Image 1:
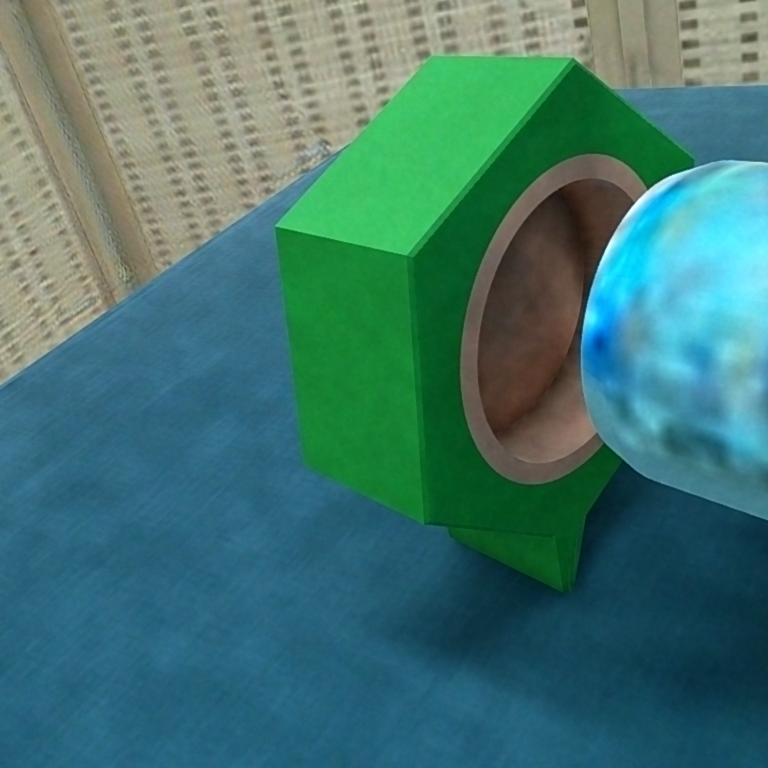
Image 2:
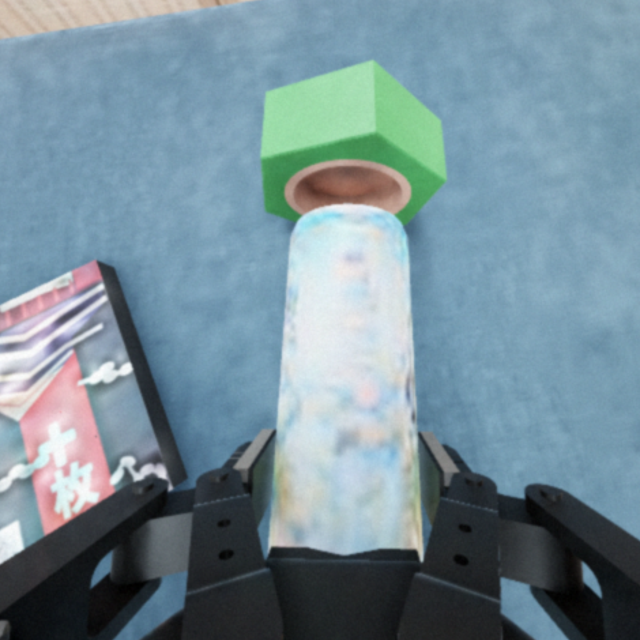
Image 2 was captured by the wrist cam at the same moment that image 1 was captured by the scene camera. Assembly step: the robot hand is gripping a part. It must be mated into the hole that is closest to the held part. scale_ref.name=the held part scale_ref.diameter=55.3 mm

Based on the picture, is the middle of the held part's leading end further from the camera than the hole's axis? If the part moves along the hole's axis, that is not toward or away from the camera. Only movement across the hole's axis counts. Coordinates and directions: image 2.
No

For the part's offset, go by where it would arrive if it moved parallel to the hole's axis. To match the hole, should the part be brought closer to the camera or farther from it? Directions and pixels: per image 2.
Farther

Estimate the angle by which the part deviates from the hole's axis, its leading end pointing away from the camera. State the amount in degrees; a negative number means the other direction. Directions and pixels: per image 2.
2

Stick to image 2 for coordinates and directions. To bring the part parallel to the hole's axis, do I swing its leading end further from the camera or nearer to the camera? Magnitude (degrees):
Nearer, 2°

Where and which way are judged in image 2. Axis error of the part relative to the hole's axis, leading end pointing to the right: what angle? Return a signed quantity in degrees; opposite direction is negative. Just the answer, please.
1

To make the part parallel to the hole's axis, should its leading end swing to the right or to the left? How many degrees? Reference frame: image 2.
Left, 1°

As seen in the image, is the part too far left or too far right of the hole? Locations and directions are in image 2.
Too far right
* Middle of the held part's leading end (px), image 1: [667, 318]
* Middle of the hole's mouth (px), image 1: [573, 325]
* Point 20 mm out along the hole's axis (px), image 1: [665, 348]
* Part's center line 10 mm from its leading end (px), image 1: [719, 329]
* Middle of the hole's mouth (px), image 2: [347, 198]
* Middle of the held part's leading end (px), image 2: [349, 230]
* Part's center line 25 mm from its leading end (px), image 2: [348, 279]
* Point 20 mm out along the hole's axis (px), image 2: [347, 234]
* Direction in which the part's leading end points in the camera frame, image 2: [0.01, -0.96, 0.30]
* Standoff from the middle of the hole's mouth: 20.6 mm
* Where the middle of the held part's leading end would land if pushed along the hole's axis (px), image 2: [348, 192]
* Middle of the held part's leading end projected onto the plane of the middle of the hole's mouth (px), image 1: [571, 297]
